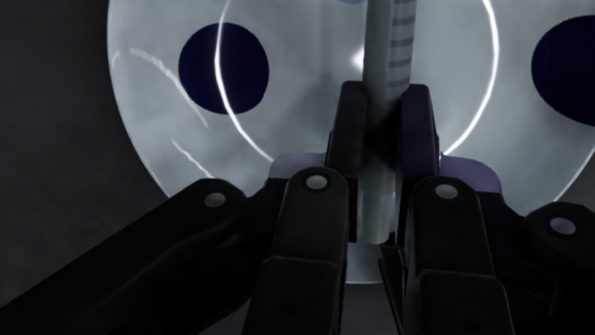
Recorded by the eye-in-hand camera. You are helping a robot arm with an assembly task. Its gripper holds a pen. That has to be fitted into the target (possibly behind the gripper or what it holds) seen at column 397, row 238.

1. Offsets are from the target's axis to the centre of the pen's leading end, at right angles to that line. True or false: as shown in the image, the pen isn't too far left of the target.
False

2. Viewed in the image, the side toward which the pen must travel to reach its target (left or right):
Right

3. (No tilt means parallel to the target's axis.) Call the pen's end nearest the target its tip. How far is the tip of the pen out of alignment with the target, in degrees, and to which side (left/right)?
15.6 degrees, left

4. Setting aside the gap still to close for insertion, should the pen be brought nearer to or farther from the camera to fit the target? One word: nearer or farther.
farther

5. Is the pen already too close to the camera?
Yes

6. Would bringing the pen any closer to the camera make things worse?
Yes

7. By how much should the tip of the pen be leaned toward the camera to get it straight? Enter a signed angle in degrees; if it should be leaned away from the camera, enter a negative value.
15.4°

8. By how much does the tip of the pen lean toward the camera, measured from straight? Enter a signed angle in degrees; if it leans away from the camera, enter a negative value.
-15.4°
